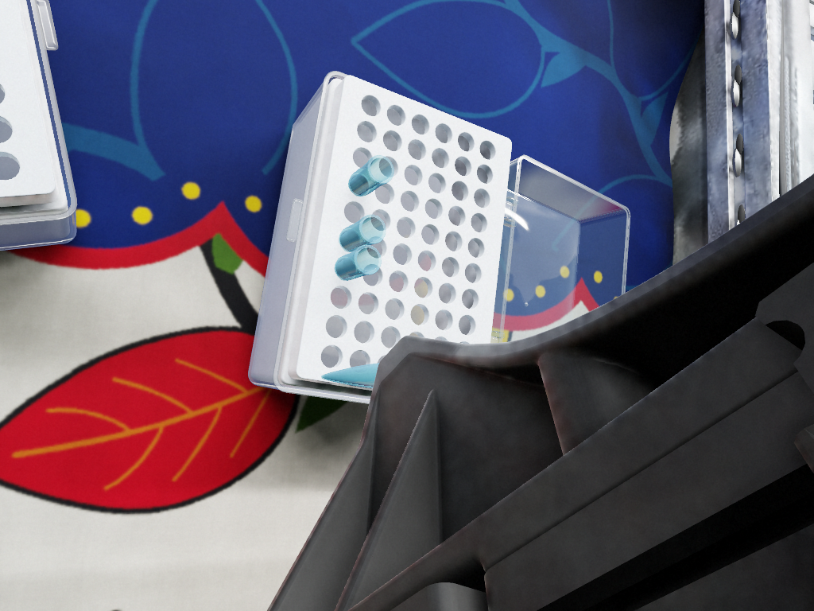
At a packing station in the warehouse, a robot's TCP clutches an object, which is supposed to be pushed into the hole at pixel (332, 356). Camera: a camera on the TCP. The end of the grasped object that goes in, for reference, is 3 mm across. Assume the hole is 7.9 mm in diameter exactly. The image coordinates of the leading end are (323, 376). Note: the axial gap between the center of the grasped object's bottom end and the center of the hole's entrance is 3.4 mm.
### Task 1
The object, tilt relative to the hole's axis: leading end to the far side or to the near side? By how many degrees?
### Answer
Near side, 1 degree
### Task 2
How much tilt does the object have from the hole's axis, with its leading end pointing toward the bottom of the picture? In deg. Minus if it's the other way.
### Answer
1
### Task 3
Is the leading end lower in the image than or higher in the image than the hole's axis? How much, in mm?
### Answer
Lower, 7 mm
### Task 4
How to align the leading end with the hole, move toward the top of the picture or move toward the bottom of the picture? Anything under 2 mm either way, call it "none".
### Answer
Up
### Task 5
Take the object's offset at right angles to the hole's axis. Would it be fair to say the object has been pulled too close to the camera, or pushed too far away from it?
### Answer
pulled
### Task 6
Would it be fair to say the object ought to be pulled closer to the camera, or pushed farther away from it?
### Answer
pushed
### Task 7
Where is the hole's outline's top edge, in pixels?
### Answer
(332, 345)
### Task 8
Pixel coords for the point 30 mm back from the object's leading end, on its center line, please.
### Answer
(358, 376)
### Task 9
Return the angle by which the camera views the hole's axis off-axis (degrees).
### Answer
20 degrees
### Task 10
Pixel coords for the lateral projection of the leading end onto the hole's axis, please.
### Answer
(335, 356)
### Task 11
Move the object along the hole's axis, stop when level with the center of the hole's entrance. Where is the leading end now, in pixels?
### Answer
(319, 376)
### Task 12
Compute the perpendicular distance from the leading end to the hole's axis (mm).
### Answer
8 mm
